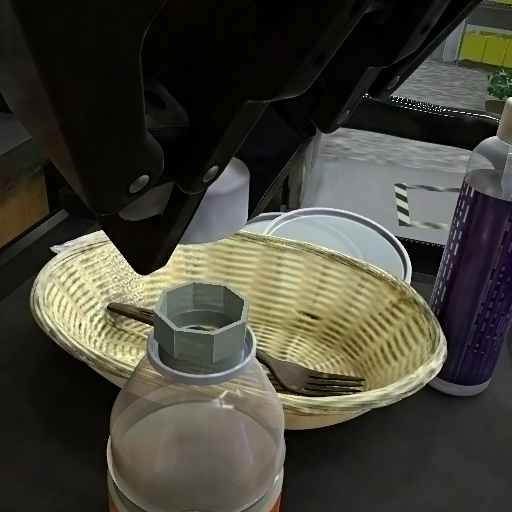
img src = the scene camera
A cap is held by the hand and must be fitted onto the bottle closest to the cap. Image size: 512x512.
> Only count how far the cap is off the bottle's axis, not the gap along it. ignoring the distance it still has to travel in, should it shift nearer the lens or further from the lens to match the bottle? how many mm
nearer the lens, 2.6 mm
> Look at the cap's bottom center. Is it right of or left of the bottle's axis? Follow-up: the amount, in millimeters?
Left, 5.1 mm
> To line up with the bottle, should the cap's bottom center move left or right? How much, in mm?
Right, 5.1 mm
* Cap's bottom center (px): (185, 214)
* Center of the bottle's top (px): (202, 305)
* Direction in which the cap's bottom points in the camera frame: [-0.06, 0.86, 0.51]
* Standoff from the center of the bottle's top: 28.4 mm
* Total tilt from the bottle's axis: 0 deg
